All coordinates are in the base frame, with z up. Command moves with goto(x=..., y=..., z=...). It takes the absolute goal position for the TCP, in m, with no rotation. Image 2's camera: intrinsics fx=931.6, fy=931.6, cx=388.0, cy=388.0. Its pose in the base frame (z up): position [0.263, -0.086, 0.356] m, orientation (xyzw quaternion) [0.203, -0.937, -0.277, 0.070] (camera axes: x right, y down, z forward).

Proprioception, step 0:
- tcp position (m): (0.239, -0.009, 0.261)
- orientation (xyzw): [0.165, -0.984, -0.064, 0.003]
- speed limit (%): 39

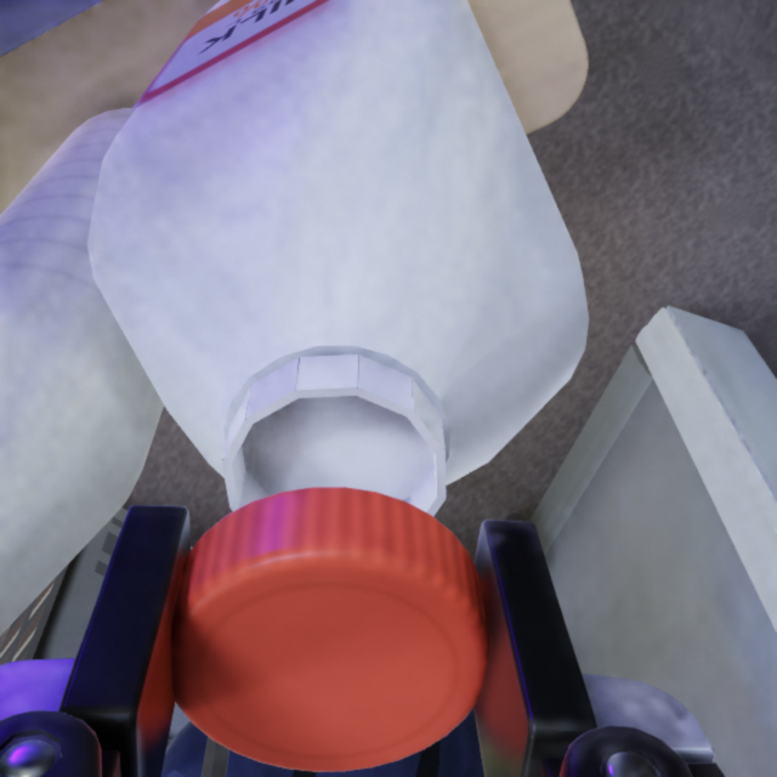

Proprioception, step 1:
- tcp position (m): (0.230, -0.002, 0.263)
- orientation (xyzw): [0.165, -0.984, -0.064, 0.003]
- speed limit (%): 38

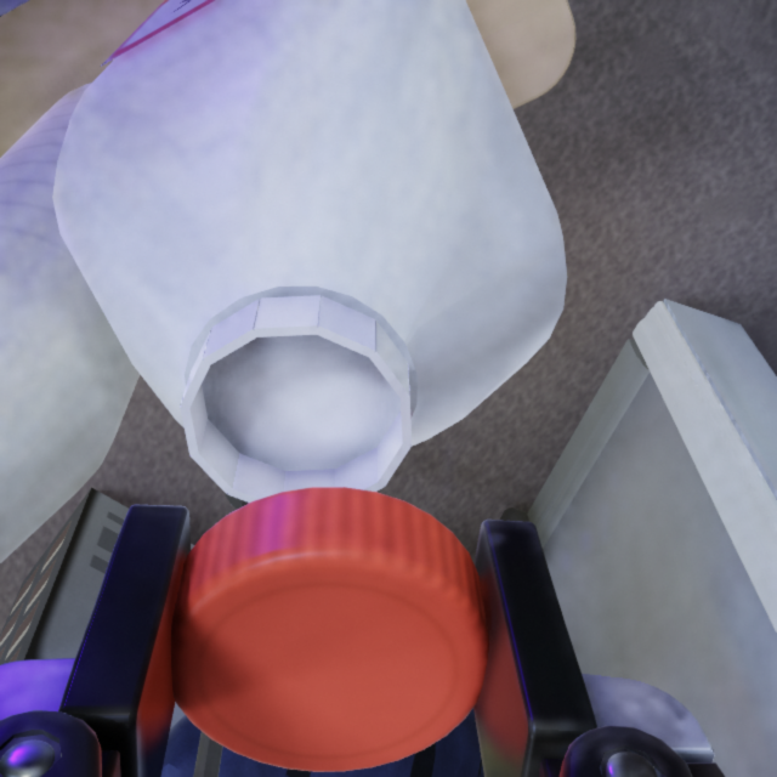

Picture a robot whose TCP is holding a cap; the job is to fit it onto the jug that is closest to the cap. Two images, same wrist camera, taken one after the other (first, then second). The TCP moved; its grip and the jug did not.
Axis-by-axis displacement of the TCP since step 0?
(-0.009, 0.007, 0.002)
